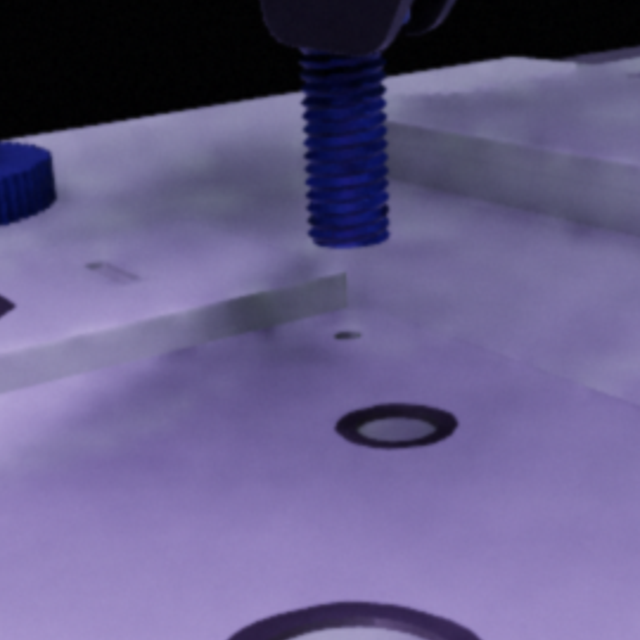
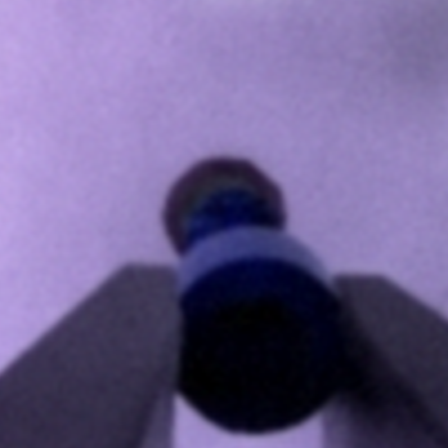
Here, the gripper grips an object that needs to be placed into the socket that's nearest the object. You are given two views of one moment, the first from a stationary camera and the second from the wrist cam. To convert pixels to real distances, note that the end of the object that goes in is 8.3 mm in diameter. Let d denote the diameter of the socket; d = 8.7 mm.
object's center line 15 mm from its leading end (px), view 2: [245, 286]
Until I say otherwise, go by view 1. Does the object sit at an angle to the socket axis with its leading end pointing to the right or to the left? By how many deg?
1° right
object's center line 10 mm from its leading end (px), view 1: [345, 137]
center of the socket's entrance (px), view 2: [224, 218]
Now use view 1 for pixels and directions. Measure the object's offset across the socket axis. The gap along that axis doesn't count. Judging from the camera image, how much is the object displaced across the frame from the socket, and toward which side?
5 mm toward the left
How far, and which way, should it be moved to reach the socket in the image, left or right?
5 mm right
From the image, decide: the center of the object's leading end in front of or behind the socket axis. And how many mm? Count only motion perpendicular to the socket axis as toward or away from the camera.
1 mm behind
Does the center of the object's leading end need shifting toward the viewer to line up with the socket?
yes
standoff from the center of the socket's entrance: 20 mm
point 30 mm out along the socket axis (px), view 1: [394, 140]
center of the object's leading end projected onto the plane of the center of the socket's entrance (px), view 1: [353, 422]
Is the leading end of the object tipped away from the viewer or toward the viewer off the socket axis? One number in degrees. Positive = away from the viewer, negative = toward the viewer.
0
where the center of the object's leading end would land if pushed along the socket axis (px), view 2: [221, 173]
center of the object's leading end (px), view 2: [234, 232]
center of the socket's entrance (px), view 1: [396, 425]
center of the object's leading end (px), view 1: [348, 237]
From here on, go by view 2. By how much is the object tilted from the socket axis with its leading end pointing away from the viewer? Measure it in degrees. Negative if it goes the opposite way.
+1
